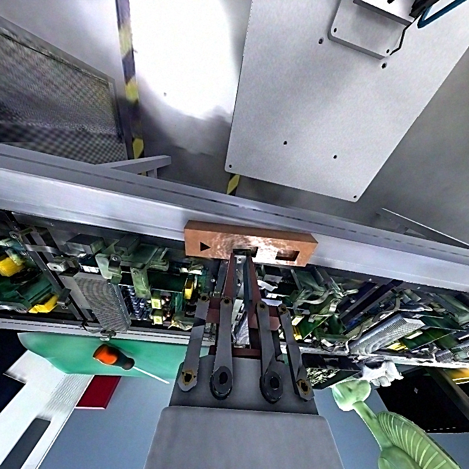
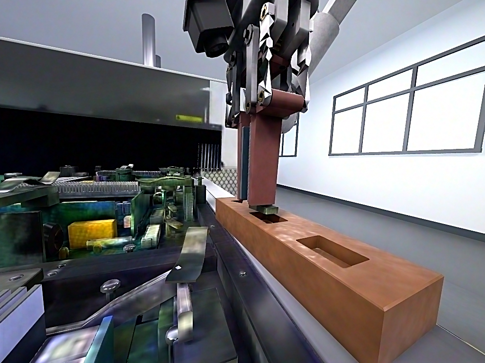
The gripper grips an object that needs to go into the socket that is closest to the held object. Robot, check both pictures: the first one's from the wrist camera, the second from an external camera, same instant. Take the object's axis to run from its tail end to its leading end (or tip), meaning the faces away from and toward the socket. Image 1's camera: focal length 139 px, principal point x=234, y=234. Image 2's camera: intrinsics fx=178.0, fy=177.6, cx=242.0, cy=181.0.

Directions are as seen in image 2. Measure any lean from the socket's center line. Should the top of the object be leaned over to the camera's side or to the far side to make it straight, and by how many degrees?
To the camera's side, 3 degrees.

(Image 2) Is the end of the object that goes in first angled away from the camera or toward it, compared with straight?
toward

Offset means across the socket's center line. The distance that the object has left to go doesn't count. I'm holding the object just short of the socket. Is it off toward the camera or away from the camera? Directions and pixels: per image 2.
It's off away from the camera.

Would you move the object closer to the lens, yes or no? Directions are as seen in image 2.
Yes

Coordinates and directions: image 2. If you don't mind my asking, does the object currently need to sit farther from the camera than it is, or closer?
closer

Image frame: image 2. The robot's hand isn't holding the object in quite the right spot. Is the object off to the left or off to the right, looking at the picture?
It's off to the left.

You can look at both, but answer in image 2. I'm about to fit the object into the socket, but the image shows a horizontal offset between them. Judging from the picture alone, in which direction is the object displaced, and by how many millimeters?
Left, 3.9 mm.
